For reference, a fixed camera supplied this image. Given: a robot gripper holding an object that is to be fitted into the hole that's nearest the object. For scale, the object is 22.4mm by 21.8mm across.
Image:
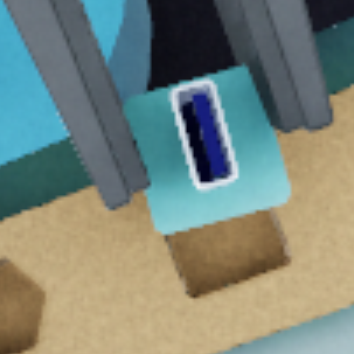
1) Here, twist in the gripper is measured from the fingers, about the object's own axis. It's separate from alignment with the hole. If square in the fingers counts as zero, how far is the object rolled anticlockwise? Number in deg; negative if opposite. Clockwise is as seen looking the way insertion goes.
-6
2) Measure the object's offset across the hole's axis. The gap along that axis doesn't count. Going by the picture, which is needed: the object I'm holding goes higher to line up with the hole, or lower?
lower
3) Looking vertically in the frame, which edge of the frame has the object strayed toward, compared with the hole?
The top edge
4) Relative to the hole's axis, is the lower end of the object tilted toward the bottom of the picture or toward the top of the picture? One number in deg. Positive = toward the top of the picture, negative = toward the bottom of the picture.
+4
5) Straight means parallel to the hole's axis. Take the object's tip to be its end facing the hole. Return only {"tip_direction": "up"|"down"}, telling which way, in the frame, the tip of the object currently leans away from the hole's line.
{"tip_direction": "up"}
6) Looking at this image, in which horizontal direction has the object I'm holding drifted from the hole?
To the left.
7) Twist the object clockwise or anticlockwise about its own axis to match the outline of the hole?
anticlockwise
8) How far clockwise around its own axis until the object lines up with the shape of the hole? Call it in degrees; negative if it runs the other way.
-6
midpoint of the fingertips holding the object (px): (208, 150)
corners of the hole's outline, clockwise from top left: (148, 193), (253, 153), (295, 262), (188, 301)
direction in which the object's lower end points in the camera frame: [0.09, 0.02, 1.00]
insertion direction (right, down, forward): [0.12, 0.09, 0.99]
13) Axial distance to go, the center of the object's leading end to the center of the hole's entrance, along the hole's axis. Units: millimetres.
Unclear from nearly end-on: probably 22 to 38 mm. A look from the side would settle it.
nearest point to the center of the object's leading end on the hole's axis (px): (220, 214)
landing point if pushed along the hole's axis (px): (209, 178)
